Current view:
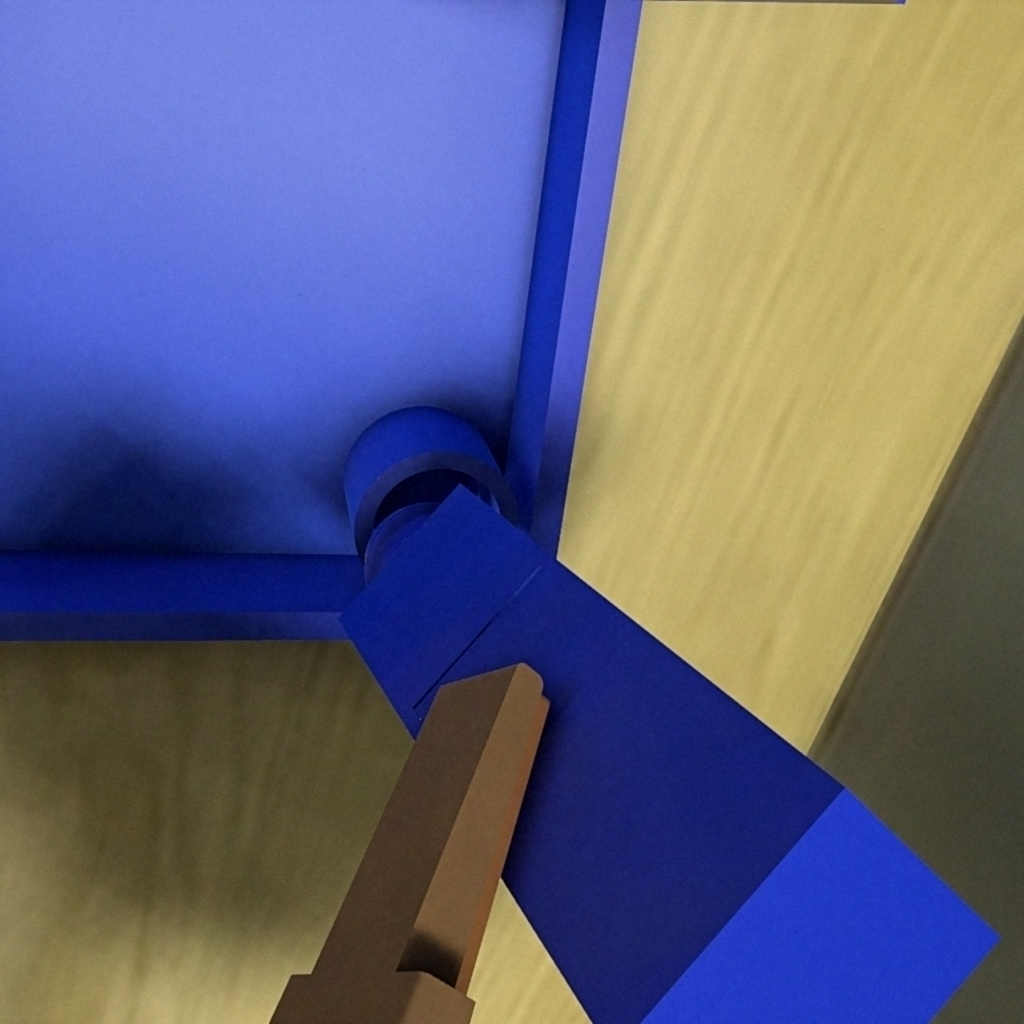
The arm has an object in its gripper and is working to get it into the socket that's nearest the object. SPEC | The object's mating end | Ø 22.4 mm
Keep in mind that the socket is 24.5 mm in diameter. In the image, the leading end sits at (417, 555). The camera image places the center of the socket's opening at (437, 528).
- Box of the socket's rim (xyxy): [373, 468, 500, 585]
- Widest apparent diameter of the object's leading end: 109 px
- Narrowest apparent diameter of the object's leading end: 97 px
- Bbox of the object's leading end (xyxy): [363, 503, 468, 605]
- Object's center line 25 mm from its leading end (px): (461, 602)
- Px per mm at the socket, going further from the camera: 4.7
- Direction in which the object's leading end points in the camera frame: [-0.37, -0.28, 0.89]
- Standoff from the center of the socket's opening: 4.0 mm
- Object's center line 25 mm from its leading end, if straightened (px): (437, 621)
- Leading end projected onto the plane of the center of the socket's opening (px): (414, 545)
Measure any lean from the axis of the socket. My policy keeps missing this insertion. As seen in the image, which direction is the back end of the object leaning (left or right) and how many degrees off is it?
Right, 11 degrees
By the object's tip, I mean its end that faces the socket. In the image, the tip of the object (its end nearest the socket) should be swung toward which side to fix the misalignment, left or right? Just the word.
right
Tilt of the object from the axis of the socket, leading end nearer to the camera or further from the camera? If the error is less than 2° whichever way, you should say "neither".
Further
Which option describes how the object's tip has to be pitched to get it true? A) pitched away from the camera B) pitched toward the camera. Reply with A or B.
B
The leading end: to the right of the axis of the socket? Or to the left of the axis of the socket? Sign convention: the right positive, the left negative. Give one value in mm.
-5.2
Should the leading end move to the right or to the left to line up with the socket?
Right
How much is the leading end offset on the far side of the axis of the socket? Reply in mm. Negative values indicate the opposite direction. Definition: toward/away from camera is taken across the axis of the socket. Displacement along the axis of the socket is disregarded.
+1.9
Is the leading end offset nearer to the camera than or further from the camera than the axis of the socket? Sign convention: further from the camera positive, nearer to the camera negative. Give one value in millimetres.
+1.9
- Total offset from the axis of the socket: 5.5 mm
